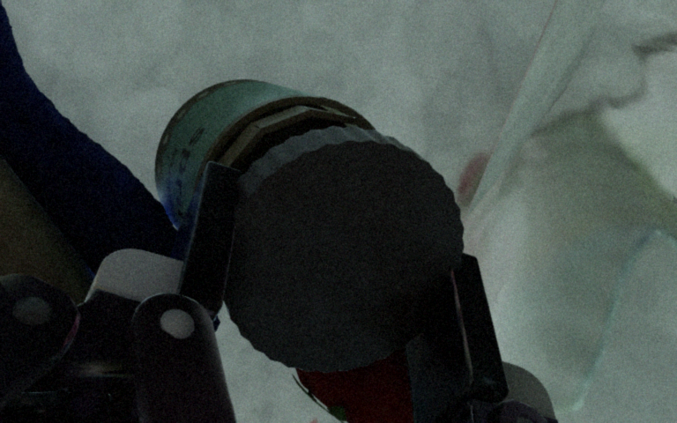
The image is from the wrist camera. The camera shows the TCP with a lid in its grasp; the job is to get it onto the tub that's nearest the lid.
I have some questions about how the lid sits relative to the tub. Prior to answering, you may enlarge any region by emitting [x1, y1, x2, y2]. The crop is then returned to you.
[80, 63, 440, 423]
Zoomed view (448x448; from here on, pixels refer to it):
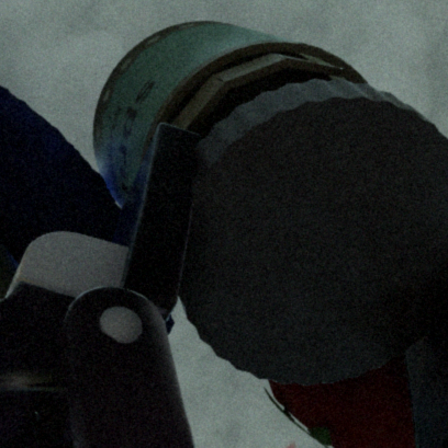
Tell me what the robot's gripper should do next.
Tilt the lid's back end 7° right and 8° up in the image, pivoting on its leading end. Move the lid 1.1 mm left and 4.8 mm up in the image. Then push it straight on.
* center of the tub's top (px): x=292, y=185
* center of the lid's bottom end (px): x=314, y=223
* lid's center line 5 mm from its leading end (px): x=324, y=236
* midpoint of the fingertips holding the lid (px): x=307, y=215
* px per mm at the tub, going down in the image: 5.8
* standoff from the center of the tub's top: 6.8 mm
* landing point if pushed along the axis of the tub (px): x=298, y=212
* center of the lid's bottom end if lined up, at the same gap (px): x=308, y=195
